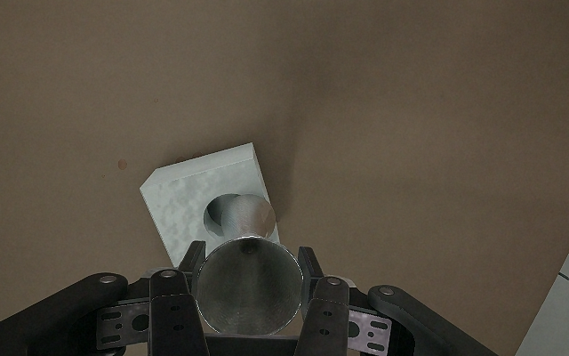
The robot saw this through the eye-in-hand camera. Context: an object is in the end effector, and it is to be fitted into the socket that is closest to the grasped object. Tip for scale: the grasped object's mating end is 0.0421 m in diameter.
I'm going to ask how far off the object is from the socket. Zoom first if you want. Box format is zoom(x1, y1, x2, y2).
zoom(110, 86, 380, 356)
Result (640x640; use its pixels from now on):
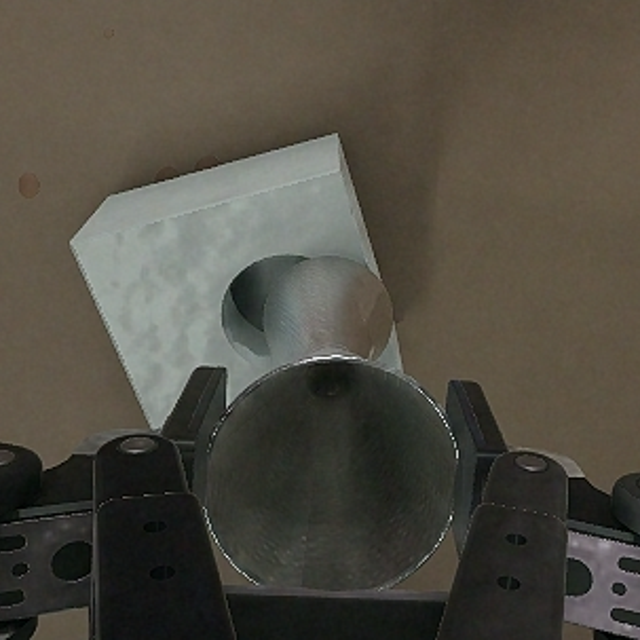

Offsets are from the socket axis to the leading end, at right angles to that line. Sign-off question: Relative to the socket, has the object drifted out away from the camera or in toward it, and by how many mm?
In toward the camera, 1 mm

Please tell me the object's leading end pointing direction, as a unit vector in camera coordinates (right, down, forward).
[-0.11, -0.13, 0.98]

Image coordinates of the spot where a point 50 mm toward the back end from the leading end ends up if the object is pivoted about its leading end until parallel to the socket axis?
[329, 402]

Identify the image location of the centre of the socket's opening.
[288, 315]

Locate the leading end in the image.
[328, 319]

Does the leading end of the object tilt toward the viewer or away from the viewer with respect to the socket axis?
away

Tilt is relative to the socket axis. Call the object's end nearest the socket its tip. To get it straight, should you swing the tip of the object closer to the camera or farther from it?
closer

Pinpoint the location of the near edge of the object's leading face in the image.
[331, 255]

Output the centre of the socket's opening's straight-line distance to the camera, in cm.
26.8 cm

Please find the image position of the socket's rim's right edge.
[353, 317]

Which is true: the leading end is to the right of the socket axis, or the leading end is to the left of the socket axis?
right

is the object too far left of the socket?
no

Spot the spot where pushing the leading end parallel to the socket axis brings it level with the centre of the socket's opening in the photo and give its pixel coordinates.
[328, 312]
